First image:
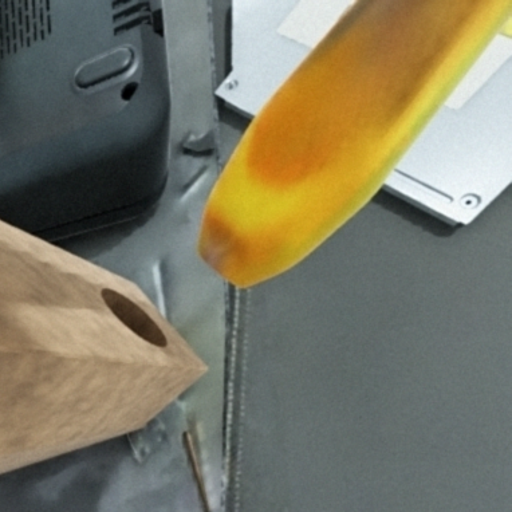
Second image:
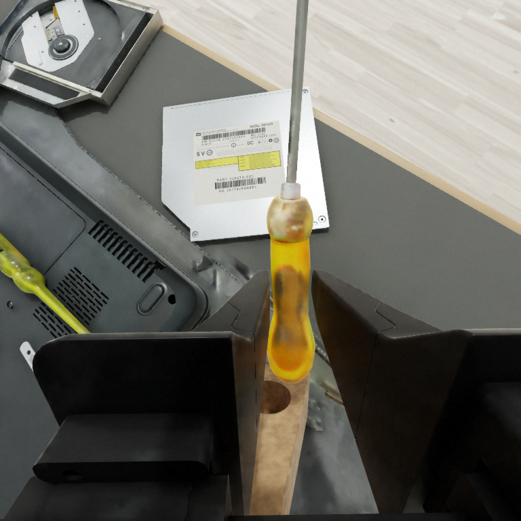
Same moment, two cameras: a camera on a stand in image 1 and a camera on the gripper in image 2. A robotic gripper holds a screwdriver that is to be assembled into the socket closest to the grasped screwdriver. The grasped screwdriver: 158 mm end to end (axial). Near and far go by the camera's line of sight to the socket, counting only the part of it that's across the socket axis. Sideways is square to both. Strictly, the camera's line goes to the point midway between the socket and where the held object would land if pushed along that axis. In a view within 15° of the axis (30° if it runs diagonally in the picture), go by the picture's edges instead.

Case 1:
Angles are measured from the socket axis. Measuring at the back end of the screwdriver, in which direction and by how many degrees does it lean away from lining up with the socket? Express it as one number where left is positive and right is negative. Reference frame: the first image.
+2.9°
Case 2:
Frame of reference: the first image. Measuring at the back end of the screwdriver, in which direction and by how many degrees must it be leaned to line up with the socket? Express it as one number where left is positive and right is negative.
-2.9°
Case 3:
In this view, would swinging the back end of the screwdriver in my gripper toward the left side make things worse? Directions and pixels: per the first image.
Yes
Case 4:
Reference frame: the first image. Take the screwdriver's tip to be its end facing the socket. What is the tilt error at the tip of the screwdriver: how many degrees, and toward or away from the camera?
5.6° away from the camera
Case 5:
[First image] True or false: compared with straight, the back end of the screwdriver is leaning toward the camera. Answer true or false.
true
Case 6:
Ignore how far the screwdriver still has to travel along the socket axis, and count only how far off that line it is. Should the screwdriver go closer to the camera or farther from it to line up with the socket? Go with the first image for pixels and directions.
Farther
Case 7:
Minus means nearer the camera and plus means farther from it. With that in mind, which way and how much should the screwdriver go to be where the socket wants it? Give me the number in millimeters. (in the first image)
+10 mm
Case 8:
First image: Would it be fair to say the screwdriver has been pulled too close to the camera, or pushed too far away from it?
pulled
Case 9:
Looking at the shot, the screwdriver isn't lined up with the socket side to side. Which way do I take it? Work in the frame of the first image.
Left
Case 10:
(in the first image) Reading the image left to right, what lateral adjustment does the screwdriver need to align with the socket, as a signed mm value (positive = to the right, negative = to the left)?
-8 mm
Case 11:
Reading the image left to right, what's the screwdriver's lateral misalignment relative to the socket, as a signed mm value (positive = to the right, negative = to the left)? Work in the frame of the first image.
+8 mm
